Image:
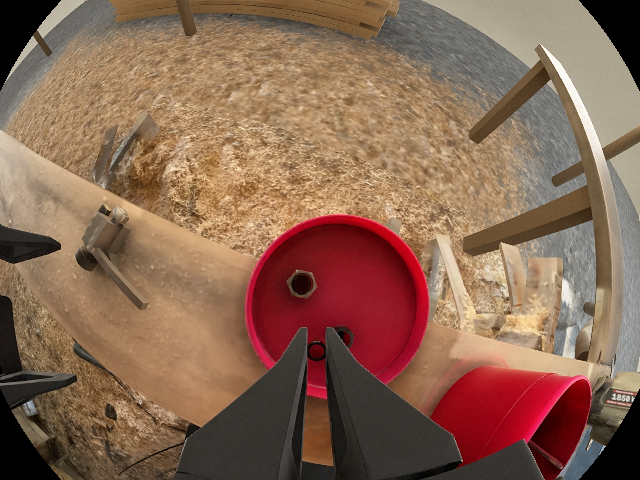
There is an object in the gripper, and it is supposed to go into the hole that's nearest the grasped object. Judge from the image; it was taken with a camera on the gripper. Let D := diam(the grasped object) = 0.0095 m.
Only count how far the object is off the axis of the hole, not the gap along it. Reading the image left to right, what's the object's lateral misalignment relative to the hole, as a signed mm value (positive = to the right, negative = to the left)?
-17.3 mm
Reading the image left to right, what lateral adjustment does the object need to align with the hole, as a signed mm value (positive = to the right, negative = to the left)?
+17.3 mm
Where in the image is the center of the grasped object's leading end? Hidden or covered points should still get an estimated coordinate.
[316, 344]
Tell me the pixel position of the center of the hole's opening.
[342, 339]
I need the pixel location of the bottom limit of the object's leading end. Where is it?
[316, 353]
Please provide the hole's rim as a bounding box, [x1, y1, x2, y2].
[333, 331, 350, 347]
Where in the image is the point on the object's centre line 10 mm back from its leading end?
[316, 348]
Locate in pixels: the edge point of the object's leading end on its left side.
[306, 344]
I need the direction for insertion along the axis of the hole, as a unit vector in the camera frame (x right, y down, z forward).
[-0.12, 0.22, 0.97]
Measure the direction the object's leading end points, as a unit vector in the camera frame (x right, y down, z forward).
[-0.02, 0.20, 0.98]
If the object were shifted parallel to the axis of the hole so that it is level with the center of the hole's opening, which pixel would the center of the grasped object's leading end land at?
[312, 337]
